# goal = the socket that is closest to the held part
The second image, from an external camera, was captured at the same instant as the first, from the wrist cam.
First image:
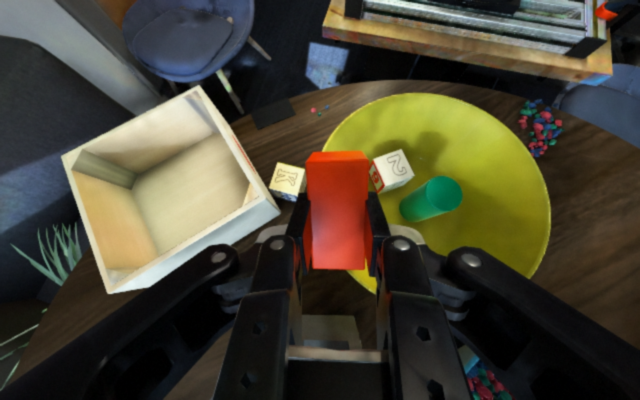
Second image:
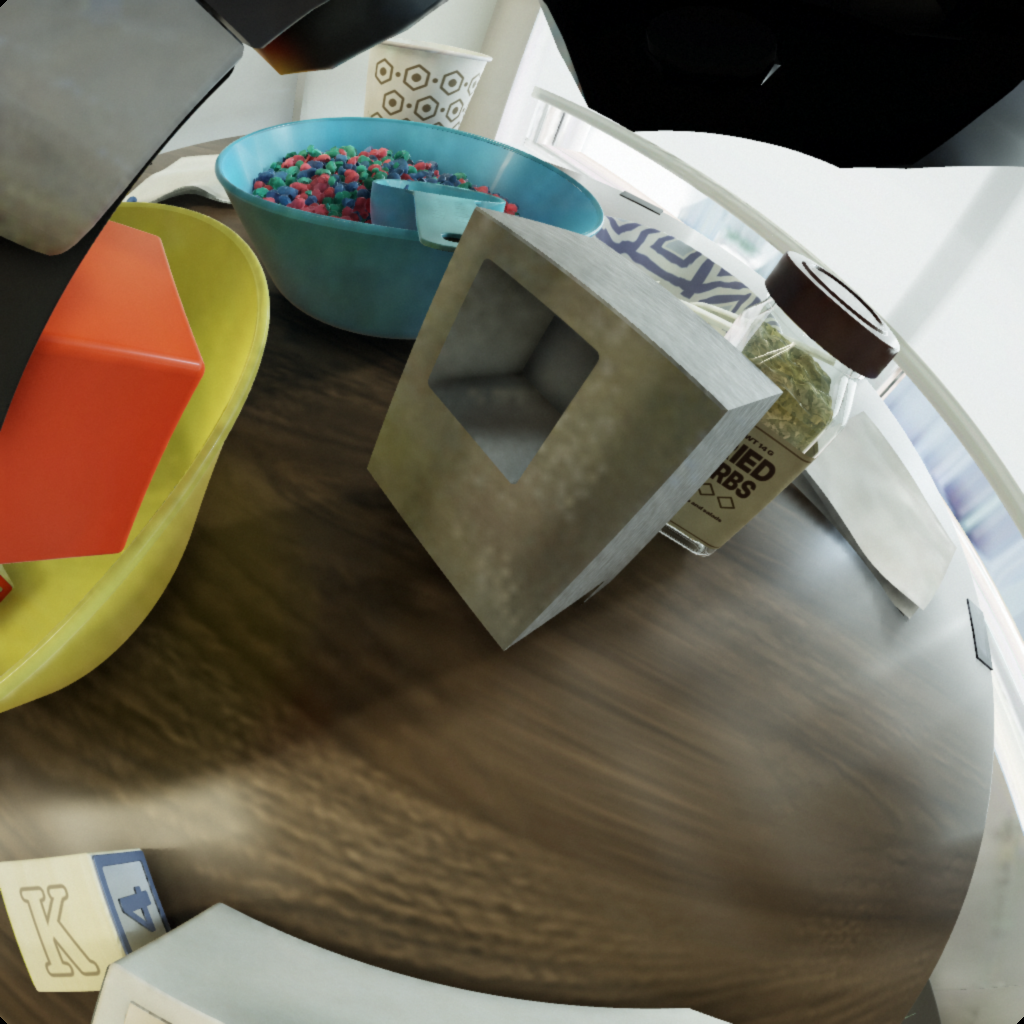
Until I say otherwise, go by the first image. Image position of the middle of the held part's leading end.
(338, 254)

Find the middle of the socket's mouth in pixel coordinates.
(325, 356)

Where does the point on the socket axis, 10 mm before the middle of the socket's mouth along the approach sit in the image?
(325, 338)

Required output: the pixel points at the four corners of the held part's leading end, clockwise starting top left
(317, 241), (360, 241), (365, 271), (312, 270)

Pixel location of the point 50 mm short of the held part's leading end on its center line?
(337, 173)

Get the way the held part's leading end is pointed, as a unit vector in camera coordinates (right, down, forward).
[0.04, 0.93, 0.35]

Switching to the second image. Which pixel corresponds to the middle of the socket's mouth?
(499, 370)

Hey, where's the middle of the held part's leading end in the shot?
(132, 389)

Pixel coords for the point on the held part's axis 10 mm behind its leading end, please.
(61, 380)

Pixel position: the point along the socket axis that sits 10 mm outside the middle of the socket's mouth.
(459, 375)

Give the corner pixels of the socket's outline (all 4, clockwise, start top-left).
(485, 256), (602, 354), (514, 486), (425, 385)

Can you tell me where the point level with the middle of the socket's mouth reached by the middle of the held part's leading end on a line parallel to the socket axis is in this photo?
(475, 345)

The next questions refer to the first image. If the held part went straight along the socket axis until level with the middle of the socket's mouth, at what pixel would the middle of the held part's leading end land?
(338, 356)

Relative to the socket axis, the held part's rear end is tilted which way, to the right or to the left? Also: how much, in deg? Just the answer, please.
left, 1°

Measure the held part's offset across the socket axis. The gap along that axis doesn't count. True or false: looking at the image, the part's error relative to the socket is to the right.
True

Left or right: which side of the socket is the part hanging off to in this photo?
right

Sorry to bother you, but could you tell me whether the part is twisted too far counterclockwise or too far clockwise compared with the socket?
Clockwise

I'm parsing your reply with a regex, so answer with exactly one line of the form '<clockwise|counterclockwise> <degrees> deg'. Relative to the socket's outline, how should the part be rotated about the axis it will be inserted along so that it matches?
counterclockwise 4 deg

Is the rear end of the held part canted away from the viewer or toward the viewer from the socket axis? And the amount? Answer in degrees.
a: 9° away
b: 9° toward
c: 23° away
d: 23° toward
d

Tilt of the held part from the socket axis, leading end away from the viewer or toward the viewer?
away

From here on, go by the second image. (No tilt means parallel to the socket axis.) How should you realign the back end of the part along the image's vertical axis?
Tilt it down

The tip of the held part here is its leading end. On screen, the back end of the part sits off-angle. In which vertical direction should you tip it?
Down
